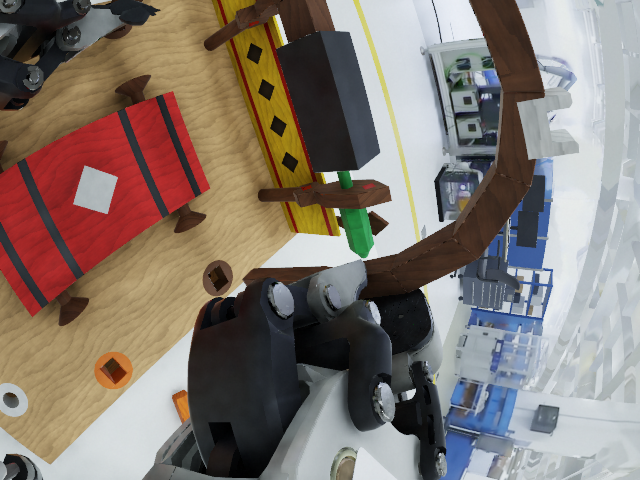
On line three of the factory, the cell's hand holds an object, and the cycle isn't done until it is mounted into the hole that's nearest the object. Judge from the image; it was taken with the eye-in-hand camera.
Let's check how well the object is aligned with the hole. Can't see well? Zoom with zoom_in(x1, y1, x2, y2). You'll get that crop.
zoom_in(180, 210, 280, 310)
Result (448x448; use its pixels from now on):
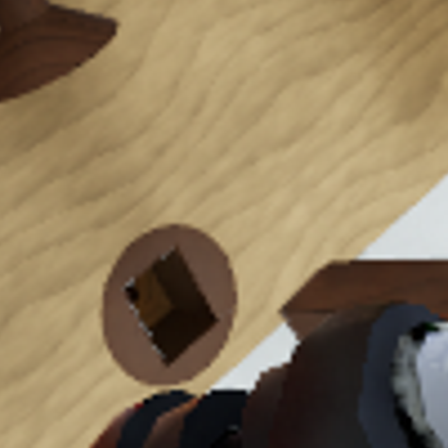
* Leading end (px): [318, 325]
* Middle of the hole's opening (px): [171, 306]
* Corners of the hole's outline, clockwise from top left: [125, 289], [176, 248], [215, 322], [166, 363]
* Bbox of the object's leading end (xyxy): [273, 267, 362, 382]
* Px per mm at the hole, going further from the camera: 4.8
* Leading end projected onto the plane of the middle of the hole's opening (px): [153, 275]
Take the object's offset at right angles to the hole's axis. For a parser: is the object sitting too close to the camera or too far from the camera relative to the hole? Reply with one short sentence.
It is too close to the camera.
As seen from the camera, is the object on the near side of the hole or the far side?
near
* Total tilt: 10 degrees
